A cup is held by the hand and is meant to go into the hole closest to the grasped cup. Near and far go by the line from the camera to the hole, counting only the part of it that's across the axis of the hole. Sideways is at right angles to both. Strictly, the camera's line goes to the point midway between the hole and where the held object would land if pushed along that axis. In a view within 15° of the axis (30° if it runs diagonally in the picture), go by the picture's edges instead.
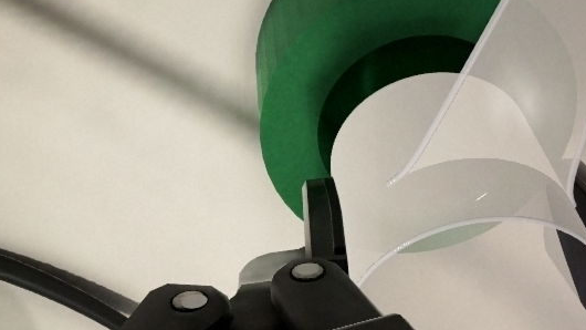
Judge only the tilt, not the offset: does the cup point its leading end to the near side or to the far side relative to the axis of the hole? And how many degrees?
near side, 6°
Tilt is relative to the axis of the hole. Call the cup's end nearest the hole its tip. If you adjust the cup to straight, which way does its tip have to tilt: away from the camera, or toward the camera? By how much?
Away from the camera, 6 degrees
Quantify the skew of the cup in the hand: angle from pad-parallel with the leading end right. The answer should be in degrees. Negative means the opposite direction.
0
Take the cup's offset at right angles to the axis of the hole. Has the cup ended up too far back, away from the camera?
Yes
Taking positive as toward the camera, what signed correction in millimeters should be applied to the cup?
+2.3 mm
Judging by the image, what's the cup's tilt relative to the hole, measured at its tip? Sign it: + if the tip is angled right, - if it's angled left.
3°
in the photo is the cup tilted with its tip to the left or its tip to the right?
right
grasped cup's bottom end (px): [426, 149]
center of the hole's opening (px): [419, 130]
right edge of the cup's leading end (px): [520, 117]
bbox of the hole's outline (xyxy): [317, 35, 520, 212]
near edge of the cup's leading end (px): [397, 76]
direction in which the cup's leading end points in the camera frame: [-0.05, -0.63, 0.77]
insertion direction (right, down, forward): [-0.06, -0.54, 0.84]
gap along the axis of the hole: 5.2 mm
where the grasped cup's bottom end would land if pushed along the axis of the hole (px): [422, 138]
